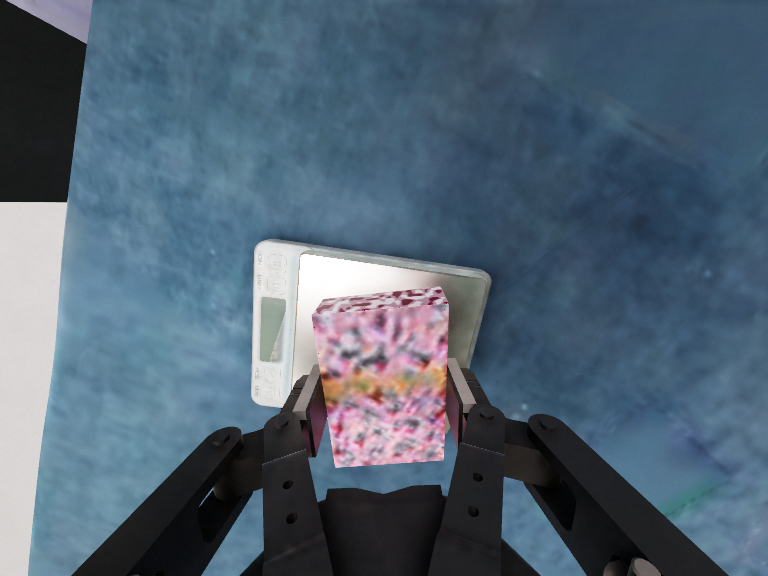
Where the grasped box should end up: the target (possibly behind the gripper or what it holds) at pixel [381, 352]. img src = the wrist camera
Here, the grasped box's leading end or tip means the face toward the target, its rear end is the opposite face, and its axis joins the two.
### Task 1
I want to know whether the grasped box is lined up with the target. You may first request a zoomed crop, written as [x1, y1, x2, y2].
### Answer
[170, 220, 510, 560]
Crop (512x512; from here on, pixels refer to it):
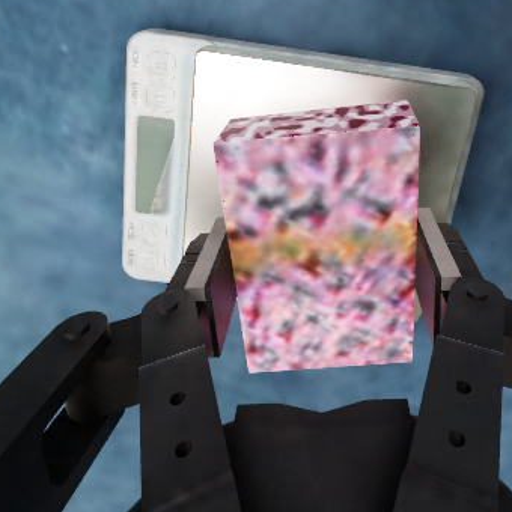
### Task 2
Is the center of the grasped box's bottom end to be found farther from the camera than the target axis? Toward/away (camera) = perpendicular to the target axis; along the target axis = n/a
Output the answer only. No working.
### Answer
Yes
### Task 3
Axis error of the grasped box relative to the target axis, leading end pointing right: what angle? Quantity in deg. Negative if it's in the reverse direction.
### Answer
-1
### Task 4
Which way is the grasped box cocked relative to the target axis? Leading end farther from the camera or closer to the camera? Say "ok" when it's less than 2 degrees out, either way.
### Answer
Closer
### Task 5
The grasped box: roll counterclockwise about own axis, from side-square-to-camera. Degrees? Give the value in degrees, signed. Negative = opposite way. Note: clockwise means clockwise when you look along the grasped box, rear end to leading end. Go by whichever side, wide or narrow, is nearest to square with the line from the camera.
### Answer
3
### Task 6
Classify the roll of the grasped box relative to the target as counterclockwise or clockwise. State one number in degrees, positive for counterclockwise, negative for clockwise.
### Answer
12
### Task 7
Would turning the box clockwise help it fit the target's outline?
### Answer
Yes.
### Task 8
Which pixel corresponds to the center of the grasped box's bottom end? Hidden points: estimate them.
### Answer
(324, 228)
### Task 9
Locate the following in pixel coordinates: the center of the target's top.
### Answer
(317, 199)
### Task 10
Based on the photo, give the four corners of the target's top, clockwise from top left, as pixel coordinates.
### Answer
(193, 45), (481, 88), (420, 325), (177, 294)
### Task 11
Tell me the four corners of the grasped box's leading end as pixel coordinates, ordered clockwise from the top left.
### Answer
(223, 110), (407, 99), (403, 321), (259, 328)
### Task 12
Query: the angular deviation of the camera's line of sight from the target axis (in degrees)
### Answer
29
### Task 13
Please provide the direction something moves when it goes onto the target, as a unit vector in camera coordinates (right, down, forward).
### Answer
[0.01, -0.28, 0.96]
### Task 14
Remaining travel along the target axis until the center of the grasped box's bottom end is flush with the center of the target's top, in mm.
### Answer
13.1 mm
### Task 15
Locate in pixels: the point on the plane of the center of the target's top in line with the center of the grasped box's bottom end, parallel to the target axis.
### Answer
(324, 208)
